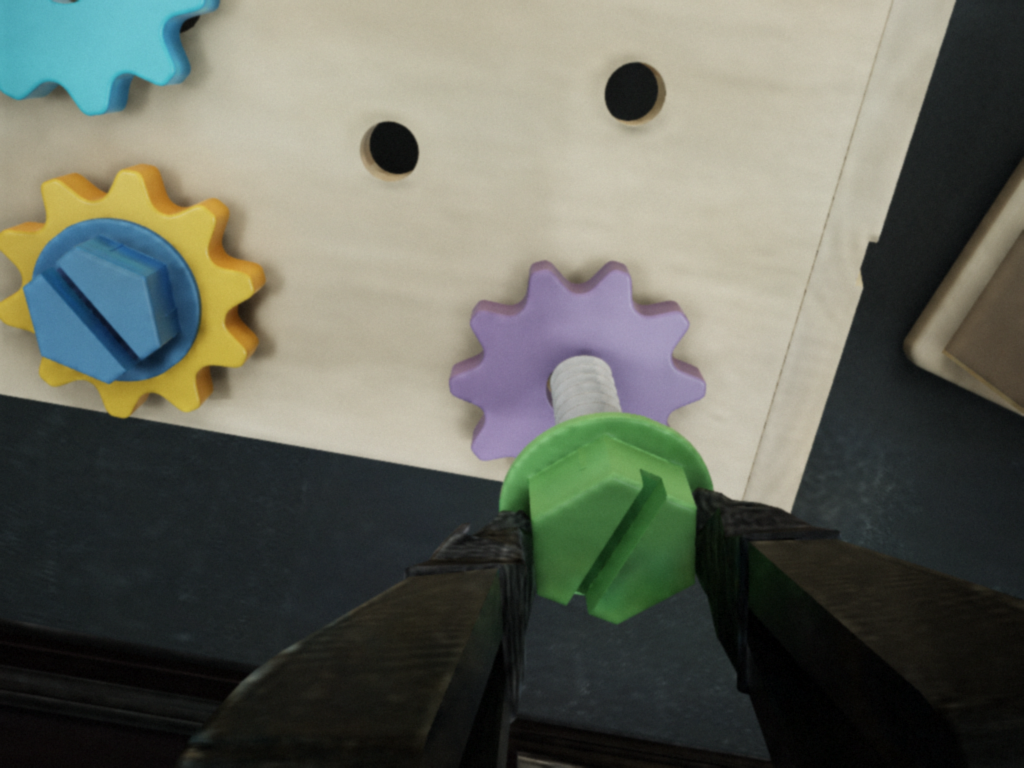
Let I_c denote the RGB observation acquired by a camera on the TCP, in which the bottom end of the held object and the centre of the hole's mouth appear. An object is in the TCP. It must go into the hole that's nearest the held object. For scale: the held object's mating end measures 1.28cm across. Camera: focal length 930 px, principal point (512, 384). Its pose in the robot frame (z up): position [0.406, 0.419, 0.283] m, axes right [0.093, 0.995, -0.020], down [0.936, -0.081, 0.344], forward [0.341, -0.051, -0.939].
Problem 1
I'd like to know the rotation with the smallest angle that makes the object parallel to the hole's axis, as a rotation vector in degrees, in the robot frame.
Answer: [2, -7, 0]

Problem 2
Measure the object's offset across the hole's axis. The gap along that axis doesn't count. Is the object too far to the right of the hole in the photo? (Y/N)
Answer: Y

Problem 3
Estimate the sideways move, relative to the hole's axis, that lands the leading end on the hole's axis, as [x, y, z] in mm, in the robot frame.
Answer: [4.3, -1.5, 0.0]

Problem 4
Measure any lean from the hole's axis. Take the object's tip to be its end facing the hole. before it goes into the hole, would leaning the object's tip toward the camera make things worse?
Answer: yes

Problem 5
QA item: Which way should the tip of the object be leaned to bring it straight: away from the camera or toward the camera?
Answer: The tip should be leaned 7° away from the camera.

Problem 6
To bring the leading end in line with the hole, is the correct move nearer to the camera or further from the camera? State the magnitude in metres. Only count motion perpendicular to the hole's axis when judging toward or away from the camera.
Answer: further, 0.0042 m

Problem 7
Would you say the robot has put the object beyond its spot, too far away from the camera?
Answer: No

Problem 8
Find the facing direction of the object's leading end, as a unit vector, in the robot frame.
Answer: [-0.12, -0.03, -0.99]

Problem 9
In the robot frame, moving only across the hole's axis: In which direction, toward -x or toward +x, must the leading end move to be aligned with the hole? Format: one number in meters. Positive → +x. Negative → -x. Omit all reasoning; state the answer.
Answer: +0.0043

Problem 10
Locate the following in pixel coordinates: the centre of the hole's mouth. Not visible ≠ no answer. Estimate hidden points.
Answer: (577, 389)

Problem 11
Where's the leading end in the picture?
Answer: (584, 376)

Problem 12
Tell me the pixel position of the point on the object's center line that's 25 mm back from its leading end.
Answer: (596, 437)

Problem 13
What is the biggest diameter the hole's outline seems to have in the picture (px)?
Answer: 63 px

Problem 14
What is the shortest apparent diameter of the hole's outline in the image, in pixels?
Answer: 58 px

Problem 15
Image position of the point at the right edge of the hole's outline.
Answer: (608, 385)

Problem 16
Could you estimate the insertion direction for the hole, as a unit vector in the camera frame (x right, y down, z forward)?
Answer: [0.02, -0.34, 0.94]

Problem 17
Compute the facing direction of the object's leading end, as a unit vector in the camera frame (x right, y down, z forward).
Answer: [-0.02, -0.45, 0.89]

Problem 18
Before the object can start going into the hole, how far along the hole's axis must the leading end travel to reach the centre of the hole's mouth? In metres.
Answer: 0.0041 m

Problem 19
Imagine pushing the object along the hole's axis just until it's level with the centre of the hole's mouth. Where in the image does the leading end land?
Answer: (583, 369)

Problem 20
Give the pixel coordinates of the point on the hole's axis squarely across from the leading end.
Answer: (578, 396)

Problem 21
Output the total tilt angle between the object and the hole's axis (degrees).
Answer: 7°
